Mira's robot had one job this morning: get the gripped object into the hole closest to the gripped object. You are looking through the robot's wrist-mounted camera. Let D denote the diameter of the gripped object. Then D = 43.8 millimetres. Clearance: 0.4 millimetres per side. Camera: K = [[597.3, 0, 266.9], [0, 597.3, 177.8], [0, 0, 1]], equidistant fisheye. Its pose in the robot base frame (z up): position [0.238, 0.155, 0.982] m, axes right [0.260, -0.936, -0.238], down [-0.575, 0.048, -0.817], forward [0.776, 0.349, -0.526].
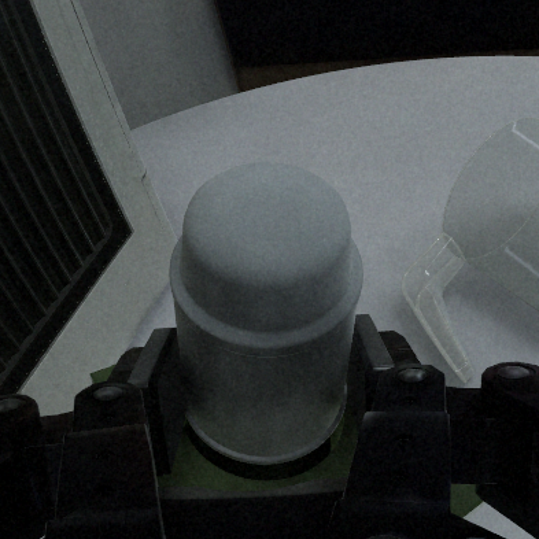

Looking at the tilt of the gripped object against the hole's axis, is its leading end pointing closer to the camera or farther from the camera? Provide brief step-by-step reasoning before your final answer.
Leading end at (263,389)
50 mm back along its center line: (268,278)
If it were straight, that would be at (284,260)
The difference has a component of 18.5 px closer to the camera
At about 3.58 px/mm, that's 18.5 / 3.58 = 5.2 mm
Its back end leans asin(5.2 / 50) = 6° that way, so its leading end points farther from the camera
Answer: farther
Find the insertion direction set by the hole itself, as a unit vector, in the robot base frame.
[0.00, 0.34, -0.94]
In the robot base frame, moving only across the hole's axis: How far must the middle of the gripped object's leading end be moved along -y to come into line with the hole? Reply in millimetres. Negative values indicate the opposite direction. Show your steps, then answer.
Move right ≈ 0.6 mm, along [0.13, -0.93, -0.33]
Move farther from the camera ≈ -2.1 mm, along [0.99, 0.12, 0.04]
y: 0.6 × -0.93 + -2.1 × 0.12 = -0.8 mm
Answer: 0.8
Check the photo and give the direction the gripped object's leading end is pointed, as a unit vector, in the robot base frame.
[0.11, 0.30, -0.95]
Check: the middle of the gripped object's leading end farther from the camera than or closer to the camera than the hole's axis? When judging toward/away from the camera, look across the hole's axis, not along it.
farther
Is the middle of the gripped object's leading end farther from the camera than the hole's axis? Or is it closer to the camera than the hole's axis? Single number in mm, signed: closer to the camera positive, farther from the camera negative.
-2.1
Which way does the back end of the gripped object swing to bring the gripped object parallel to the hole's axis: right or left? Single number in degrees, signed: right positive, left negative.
3
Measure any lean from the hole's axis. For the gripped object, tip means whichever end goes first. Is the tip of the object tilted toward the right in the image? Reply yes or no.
yes
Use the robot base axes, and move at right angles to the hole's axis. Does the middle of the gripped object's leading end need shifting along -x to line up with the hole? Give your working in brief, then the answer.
Move right ≈ 0.6 mm, along [0.13, -0.93, -0.33]
Move farther from the camera ≈ -2.1 mm, along [0.99, 0.12, 0.04]
x: 0.6 × 0.13 + -2.1 × 0.99 = -2.0 mm
Answer: yes
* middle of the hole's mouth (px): (263,406)
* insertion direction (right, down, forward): [-0.09, 0.79, 0.61]
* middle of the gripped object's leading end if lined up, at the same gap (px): (264,396)
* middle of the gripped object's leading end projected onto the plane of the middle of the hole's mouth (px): (262,399)
